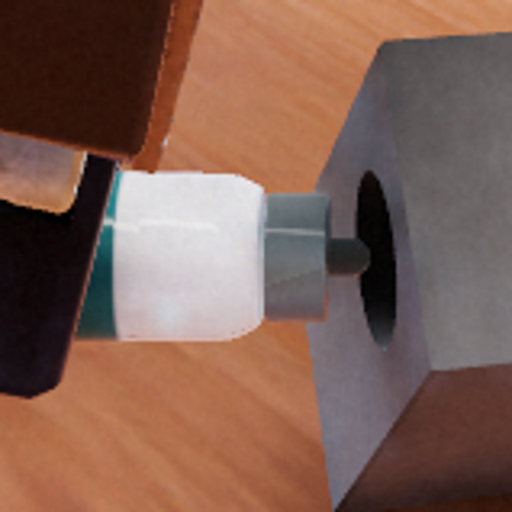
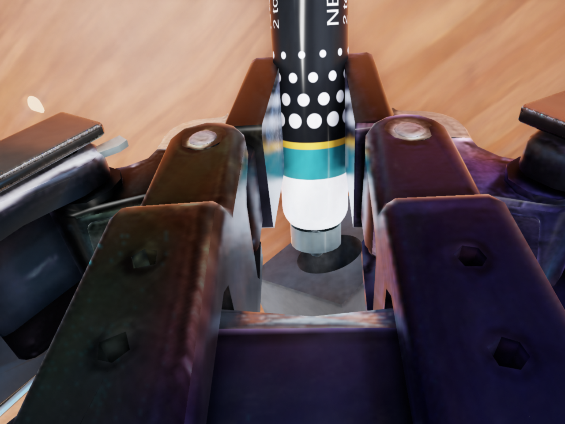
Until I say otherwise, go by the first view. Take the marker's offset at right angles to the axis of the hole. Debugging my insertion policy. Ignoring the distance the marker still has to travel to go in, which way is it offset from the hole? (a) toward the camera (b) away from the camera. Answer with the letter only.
a
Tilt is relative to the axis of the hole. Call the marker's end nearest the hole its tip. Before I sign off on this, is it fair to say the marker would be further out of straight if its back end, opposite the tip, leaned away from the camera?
Yes
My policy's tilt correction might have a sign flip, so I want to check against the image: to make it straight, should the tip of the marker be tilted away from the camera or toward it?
The tip should be tilted away from the camera.
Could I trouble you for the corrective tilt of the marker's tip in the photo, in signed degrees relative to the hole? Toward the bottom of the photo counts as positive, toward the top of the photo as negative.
-6°
